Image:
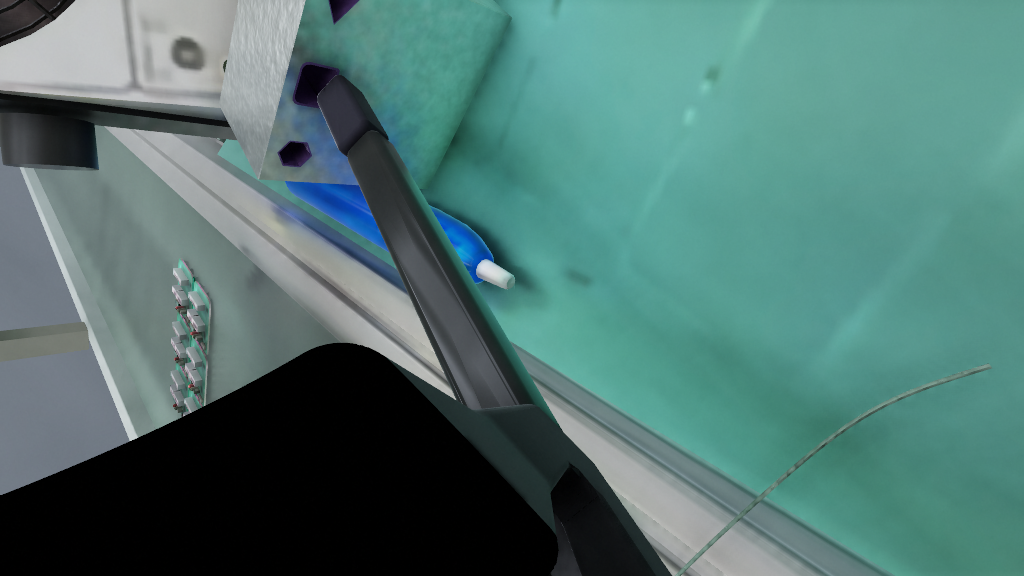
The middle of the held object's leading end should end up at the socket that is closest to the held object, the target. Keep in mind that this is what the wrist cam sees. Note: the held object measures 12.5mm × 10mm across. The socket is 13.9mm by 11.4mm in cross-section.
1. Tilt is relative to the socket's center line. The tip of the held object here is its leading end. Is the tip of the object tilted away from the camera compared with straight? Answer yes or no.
yes
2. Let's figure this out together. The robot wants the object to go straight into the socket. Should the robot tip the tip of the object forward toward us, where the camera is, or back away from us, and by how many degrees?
Forward toward us, 14 degrees.
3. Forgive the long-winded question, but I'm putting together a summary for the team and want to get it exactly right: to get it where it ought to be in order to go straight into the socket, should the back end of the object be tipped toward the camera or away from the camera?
Away
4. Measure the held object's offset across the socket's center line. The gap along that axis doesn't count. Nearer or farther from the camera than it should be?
farther
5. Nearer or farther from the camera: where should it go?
nearer
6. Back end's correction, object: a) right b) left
a
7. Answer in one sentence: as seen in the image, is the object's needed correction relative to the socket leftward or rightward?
Its needed correction is leftward.
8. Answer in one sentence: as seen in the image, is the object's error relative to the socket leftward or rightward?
Its error is rightward.
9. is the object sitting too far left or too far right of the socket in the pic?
too far right
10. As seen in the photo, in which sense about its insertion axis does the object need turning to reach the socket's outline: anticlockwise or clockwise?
anticlockwise
